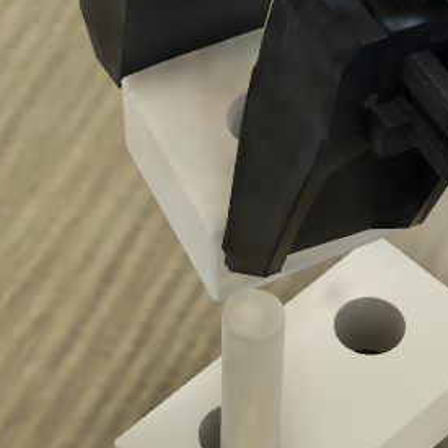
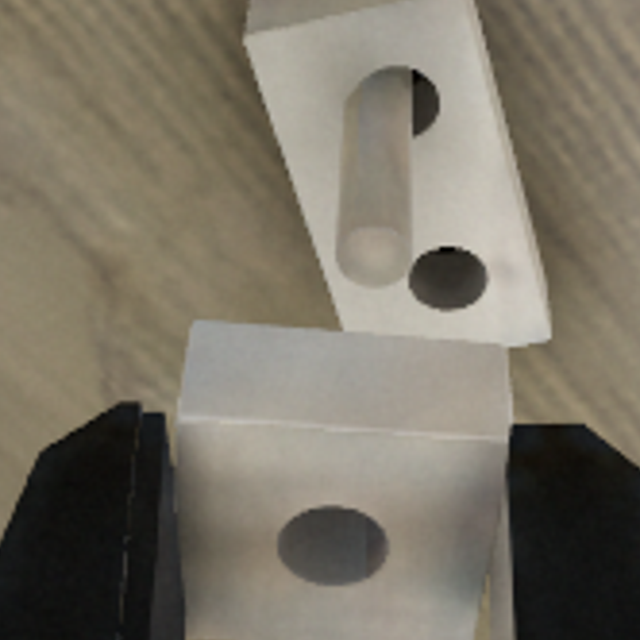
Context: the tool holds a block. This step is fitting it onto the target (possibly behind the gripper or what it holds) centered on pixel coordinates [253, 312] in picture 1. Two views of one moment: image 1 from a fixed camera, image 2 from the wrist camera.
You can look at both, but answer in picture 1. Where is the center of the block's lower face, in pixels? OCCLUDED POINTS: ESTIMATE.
(267, 187)
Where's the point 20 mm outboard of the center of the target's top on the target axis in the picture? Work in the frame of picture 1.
(256, 227)
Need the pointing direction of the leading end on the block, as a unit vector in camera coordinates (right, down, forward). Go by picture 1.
[0.03, 0.64, 0.77]
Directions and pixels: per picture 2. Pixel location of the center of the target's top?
(373, 259)
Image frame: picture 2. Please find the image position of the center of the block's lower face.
(337, 444)
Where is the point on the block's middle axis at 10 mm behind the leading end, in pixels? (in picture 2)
(335, 512)
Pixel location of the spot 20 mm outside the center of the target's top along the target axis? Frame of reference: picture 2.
(370, 369)
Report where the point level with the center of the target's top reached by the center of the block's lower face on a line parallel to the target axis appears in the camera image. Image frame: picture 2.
(346, 256)
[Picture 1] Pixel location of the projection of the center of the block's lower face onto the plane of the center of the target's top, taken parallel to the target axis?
(262, 328)
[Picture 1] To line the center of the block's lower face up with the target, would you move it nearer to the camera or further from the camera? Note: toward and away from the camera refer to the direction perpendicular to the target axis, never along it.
Further
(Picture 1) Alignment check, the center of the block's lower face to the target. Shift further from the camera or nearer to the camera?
Further
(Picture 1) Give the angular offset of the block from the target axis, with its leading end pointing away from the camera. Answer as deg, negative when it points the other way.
0
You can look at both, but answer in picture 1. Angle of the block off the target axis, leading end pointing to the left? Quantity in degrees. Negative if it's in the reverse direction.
-2
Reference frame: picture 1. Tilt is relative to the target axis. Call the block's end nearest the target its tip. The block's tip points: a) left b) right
b
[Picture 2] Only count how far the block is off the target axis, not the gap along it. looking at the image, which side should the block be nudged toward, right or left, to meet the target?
right
